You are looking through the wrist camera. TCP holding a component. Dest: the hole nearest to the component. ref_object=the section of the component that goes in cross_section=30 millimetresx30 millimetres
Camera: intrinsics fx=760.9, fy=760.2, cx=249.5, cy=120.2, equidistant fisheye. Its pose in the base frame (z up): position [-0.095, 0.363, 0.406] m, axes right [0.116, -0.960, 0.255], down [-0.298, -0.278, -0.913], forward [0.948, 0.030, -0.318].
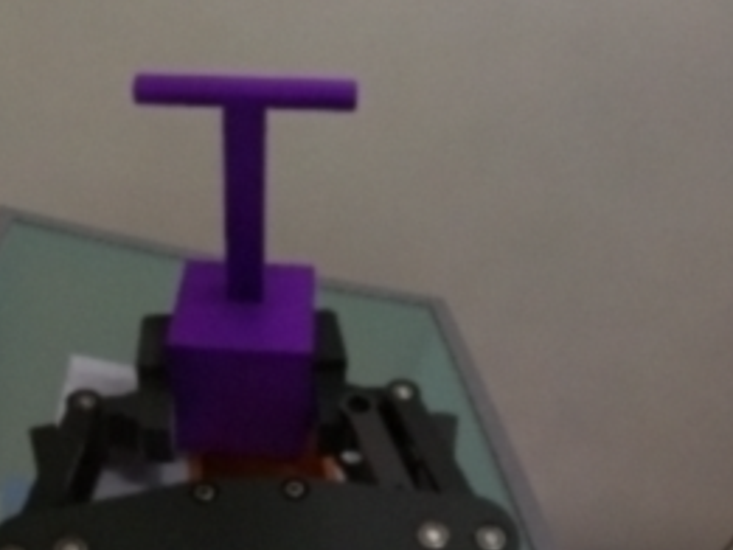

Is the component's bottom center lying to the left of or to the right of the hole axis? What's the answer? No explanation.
left
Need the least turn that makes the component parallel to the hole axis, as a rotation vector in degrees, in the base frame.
[14, 8, 0]
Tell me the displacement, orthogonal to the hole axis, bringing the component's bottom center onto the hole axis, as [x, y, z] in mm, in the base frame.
[-6.3, -7.0, 0.0]
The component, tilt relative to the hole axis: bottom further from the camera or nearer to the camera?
further
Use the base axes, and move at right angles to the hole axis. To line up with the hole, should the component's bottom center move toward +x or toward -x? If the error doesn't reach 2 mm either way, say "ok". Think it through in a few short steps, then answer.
Move to the right ≈ 7.7 mm, along [-0.12, -0.99, 0.00]
Move further from the camera ≈ -5.4 mm, along [0.99, -0.12, 0.00]
x: 7.7 × -0.12 + -5.4 × 0.99 = -6.3 mm
So: -x
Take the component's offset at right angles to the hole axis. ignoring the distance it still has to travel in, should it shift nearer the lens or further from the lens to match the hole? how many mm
nearer the lens, 5.4 mm
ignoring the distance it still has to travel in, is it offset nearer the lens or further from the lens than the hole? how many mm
further from the lens, 5.4 mm
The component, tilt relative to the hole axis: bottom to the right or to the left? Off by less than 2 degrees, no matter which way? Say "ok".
right
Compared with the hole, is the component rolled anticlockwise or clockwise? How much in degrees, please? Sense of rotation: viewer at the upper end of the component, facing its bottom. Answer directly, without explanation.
7 degrees clockwise
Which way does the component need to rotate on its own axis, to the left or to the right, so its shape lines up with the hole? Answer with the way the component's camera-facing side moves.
right
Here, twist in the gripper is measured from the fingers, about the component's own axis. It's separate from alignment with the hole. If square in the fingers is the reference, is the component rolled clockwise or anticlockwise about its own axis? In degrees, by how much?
8 degrees clockwise
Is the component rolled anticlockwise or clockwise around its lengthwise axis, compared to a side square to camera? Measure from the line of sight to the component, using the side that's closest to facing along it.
clockwise
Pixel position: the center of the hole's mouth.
(263,451)
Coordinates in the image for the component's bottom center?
(245,408)
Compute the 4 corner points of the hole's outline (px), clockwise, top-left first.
(200,401), (315,419), (331,504), (201,488)
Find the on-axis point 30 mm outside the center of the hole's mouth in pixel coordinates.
(298,358)
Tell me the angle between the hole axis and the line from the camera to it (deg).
48
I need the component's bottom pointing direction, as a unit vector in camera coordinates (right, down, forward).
[0.00, 0.90, 0.43]
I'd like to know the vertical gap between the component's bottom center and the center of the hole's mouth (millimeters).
6.8
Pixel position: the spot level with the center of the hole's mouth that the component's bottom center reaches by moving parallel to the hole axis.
(238,428)
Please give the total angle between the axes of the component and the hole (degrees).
16
